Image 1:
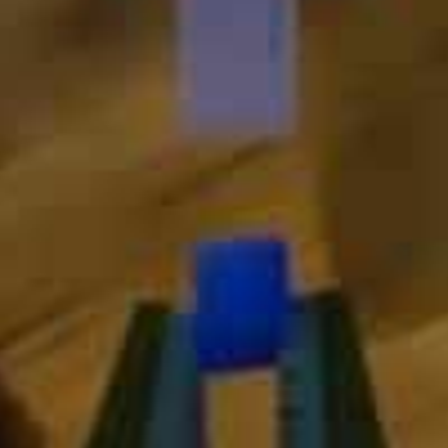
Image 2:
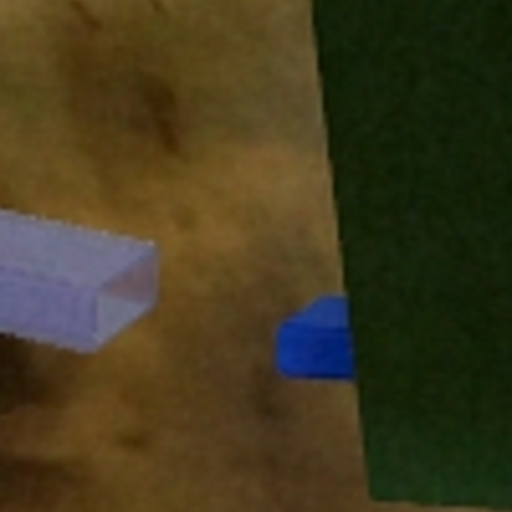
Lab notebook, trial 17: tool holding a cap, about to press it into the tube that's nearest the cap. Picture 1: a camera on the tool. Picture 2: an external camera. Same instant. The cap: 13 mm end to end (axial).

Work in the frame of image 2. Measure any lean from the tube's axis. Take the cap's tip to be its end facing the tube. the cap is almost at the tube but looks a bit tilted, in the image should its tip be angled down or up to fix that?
its tip should be angled up.

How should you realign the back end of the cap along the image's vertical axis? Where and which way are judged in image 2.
Tilt it down

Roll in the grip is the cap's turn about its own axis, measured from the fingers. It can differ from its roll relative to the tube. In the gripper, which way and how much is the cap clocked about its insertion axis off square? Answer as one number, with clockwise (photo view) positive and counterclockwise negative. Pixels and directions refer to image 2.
10°

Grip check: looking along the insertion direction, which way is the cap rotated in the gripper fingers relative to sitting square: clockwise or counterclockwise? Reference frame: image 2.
Clockwise

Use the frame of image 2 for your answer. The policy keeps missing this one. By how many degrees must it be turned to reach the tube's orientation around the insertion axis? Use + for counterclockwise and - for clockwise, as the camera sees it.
5°

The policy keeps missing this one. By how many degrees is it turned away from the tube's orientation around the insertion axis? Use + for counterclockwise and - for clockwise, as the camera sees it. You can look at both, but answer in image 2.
-5°

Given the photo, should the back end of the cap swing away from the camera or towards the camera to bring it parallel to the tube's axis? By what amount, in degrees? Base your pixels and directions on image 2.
Away, 1°

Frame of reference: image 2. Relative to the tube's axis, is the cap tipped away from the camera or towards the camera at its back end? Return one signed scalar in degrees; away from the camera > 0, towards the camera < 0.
-1

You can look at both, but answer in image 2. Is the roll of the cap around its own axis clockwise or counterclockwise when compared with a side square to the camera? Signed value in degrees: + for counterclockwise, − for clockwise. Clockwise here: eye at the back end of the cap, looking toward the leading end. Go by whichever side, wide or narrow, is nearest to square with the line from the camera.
+15

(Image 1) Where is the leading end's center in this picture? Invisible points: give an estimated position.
(238, 244)

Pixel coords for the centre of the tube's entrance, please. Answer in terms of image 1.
(236, 128)

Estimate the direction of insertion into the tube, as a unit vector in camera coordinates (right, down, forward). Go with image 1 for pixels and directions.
[0.04, -0.90, -0.44]

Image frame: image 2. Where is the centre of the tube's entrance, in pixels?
(126, 298)

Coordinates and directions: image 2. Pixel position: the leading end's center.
(299, 335)

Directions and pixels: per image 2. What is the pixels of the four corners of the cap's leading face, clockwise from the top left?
(273, 325), (323, 292), (324, 343), (275, 378)

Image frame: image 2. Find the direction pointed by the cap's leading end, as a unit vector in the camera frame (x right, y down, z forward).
[-0.89, -0.06, 0.44]

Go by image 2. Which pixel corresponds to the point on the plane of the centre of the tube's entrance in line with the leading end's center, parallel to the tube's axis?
(127, 295)

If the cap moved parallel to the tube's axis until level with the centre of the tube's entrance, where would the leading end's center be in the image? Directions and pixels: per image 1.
(237, 129)
